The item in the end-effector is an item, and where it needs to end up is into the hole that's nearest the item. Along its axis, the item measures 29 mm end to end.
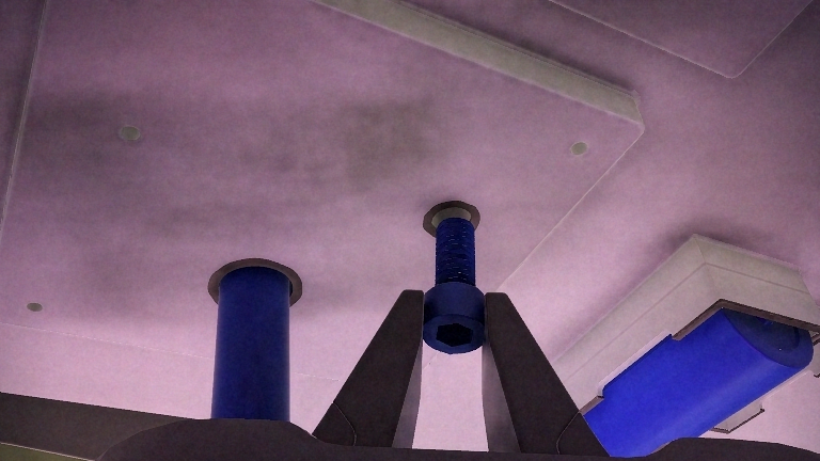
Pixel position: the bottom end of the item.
[455, 228]

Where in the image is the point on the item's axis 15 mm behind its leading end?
[453, 281]

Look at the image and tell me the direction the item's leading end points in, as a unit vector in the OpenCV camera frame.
[0.06, -0.71, 0.70]

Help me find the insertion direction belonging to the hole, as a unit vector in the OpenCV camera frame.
[-0.10, -0.75, 0.65]

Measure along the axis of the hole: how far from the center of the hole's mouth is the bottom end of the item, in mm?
3.9 mm

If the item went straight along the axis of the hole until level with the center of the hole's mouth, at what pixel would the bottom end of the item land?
[452, 215]

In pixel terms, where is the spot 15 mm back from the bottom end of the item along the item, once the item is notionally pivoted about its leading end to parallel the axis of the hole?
[465, 284]

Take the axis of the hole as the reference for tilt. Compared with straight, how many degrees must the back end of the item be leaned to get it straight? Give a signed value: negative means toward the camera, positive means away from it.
+5°

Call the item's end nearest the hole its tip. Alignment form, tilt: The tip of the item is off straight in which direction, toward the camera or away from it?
The tip is off straight by 5° away from the camera.

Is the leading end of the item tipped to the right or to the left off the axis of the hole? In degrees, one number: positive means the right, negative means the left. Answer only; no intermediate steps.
8

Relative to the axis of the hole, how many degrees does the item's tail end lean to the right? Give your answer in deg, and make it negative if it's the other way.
-8

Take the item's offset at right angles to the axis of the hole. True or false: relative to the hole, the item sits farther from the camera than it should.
False
